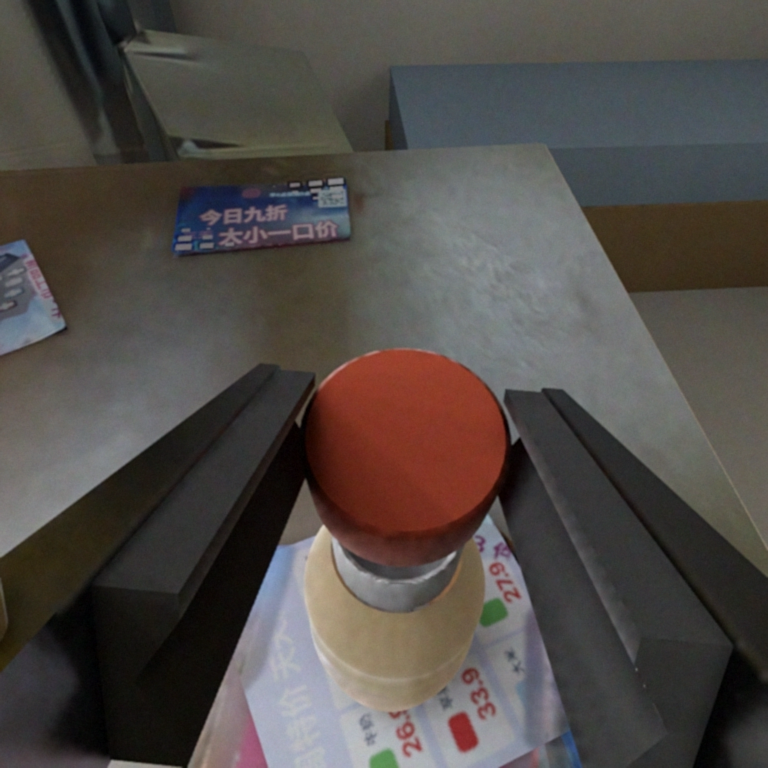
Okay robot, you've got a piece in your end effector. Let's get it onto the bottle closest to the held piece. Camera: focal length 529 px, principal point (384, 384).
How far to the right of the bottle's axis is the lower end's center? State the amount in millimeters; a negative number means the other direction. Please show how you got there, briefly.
Lower end at (401, 472), bottle at (399, 518)
Gap along the axis ≈ 27.7 mm
Pushed straight on, it lands at (397, 525)
Its miss has a component of 1.0 px left
Scale that way ≈ 3.85 px/mm
Offset = 1.0 / 3.85 = 0.3 mm
Answer: -0.3
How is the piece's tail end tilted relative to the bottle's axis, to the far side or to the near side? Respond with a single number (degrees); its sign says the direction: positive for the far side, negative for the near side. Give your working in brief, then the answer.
Lower end at (401, 472)
20 mm back along its center line: (405, 431)
If it were straight, that would be at (405, 419)
The difference has a component of 11.7 px to the near side
At about 4.41 px/mm, that's 11.7 / 4.41 = 2.7 mm
Its tail end leans asin(2.7 / 20) = 8° that way, so its lower end points to the far side
Answer: -8
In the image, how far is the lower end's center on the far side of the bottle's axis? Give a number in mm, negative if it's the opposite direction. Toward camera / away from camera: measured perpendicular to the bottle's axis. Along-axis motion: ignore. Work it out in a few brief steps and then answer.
Lower end at (401, 472), bottle at (399, 518)
Gap along the axis ≈ 27.7 mm
Pushed straight on, it lands at (397, 525)
Its miss has a component of 7.6 px to the near side
Scale that way ≈ 3.62 px/mm
Offset = 7.6 / 3.62 = 2.1 mm
Answer: -2.1
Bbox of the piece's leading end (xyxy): [309, 392, 493, 567]
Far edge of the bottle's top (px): (403, 458)
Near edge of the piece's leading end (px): (394, 566)
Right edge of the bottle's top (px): (468, 524)
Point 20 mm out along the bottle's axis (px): (402, 481)
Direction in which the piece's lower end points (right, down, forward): [-0.01, 0.52, 0.85]
